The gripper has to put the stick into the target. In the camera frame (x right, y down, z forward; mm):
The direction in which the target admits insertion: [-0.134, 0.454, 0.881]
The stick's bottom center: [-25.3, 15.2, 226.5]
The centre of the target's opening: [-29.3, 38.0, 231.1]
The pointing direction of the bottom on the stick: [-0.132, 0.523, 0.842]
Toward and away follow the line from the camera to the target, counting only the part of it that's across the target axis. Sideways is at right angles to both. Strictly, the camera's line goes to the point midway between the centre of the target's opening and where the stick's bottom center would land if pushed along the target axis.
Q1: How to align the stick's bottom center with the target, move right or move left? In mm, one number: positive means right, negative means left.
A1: -1.5
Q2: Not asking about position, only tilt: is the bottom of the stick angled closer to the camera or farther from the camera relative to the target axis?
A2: closer
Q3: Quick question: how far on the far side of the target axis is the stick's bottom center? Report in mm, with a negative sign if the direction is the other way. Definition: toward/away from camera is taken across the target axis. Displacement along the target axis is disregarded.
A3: 18.2
